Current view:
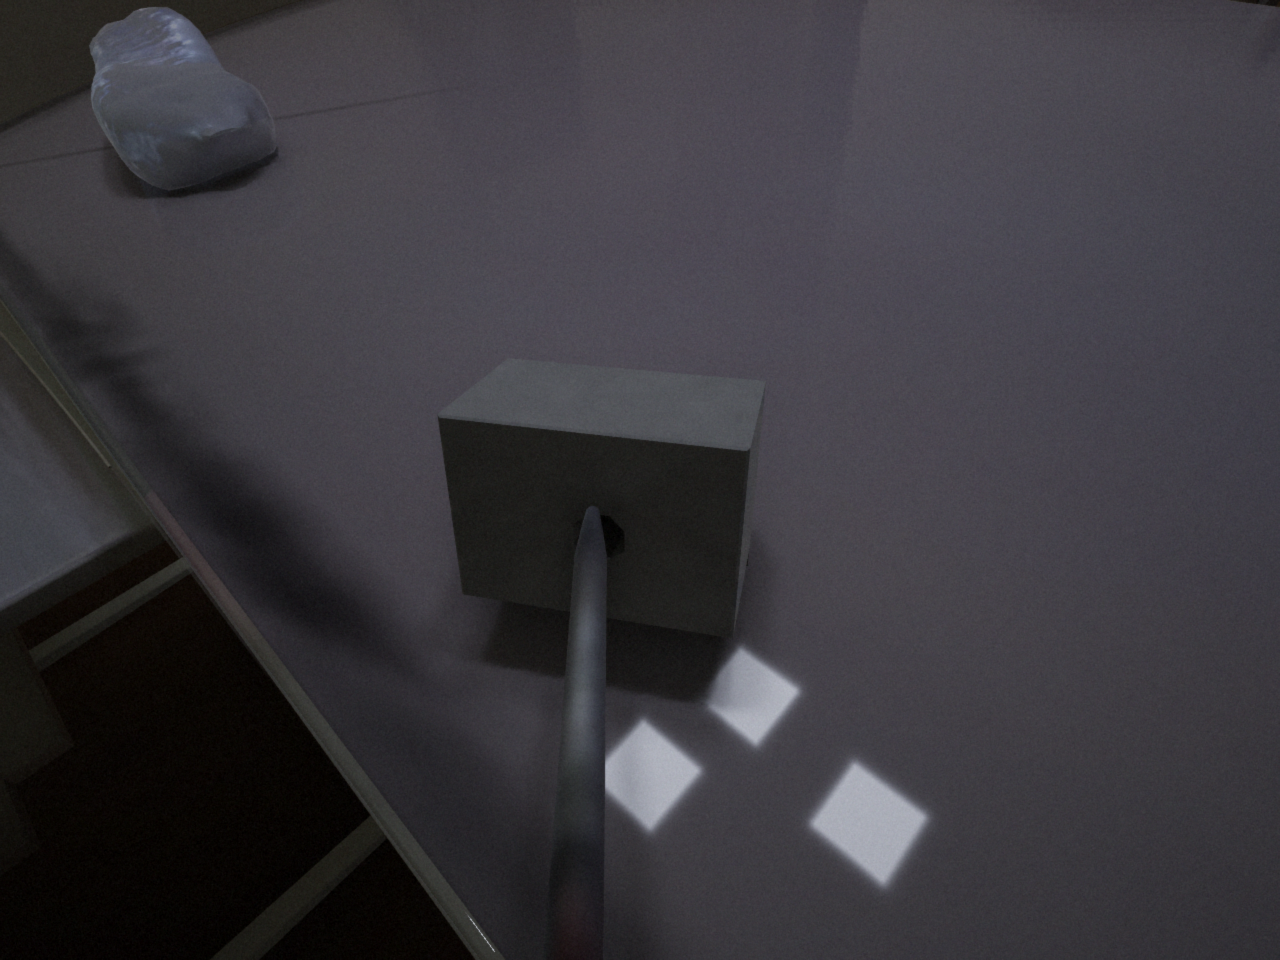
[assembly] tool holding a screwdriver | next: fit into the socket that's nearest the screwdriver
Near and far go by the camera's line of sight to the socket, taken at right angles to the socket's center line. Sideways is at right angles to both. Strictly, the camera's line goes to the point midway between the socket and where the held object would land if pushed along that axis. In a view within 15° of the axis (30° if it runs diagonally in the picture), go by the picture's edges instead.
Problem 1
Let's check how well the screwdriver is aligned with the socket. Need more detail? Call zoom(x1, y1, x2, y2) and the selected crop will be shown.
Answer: zoom(390, 370, 640, 620)
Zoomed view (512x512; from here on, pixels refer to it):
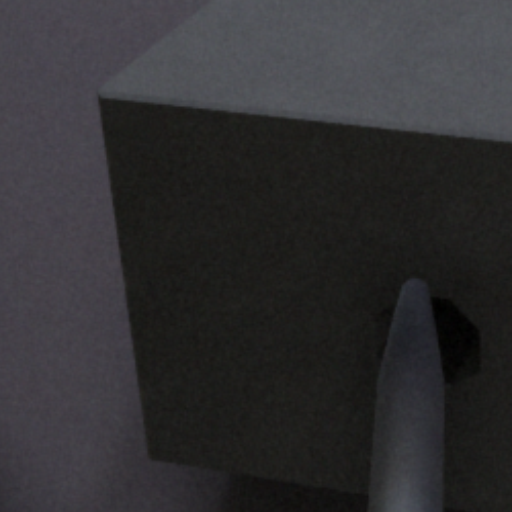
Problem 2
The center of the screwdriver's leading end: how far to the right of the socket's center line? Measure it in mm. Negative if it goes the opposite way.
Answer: -4.0
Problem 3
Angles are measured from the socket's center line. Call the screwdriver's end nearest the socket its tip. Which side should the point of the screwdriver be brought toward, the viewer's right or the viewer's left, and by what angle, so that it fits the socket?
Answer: The viewer's right, 15°
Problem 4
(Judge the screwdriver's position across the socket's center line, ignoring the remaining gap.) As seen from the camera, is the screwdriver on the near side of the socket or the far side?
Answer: near
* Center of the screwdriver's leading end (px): (415,287)
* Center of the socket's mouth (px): (427,343)
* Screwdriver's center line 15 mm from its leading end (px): (412,372)
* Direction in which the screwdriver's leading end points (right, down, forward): [-0.04, -0.49, 0.87]
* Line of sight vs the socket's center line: 37 deg
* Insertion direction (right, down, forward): [0.23, -0.46, 0.86]
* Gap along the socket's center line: 4.0 mm
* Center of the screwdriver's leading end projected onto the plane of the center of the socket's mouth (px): (426,268)
